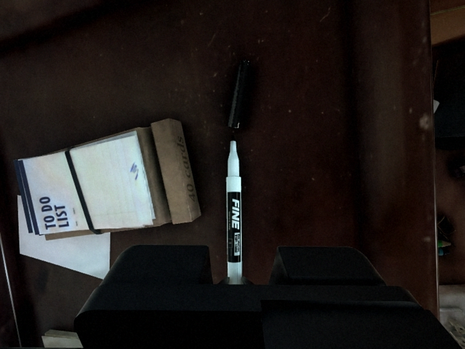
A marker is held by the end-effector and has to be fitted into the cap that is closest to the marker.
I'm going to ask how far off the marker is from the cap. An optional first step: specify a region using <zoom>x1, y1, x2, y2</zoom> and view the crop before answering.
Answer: <zoom>200, 100, 300, 200</zoom>
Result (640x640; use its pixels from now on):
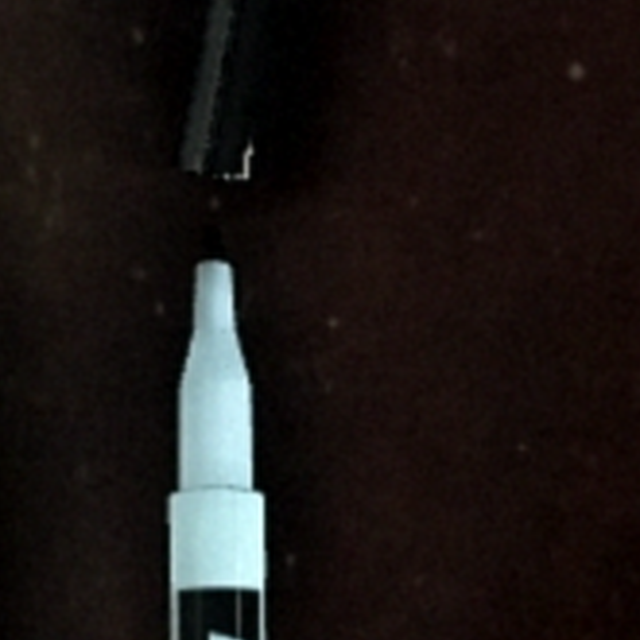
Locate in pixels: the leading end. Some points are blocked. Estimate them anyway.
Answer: [213, 224]
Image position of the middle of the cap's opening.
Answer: [217, 178]
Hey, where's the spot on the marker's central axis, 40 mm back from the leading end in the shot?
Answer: [217, 552]
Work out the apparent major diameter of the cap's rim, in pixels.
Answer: 77 px
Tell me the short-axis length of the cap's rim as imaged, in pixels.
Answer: 3 px
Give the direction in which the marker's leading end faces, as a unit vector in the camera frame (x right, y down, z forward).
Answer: [-0.01, -0.99, 0.17]
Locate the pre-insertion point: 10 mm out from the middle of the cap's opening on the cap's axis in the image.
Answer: [202, 264]
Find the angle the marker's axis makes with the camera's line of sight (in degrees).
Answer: 70°
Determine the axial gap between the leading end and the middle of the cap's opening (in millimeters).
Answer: 5.2 mm
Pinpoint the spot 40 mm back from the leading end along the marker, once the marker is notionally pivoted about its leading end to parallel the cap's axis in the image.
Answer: [156, 541]
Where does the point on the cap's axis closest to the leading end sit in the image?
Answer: [209, 223]
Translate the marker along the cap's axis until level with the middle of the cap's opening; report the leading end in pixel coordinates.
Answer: [220, 181]
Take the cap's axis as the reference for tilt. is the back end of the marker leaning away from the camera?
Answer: no
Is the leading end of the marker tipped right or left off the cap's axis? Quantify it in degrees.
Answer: Left, 10°
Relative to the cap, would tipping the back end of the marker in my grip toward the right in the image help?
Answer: No
